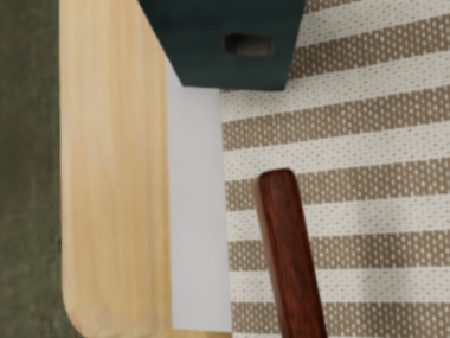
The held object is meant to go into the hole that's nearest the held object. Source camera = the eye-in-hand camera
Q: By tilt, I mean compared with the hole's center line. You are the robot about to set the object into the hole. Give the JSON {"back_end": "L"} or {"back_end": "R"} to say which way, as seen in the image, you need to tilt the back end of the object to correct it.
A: {"back_end": "L"}

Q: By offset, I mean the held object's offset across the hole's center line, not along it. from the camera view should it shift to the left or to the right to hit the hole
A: to the left

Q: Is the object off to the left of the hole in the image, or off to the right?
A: It's off to the right.

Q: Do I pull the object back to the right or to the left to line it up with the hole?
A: left

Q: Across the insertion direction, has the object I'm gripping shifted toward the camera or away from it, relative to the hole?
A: It has shifted toward the camera.

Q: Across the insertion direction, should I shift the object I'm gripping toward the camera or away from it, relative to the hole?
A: I should shift it away from the camera.
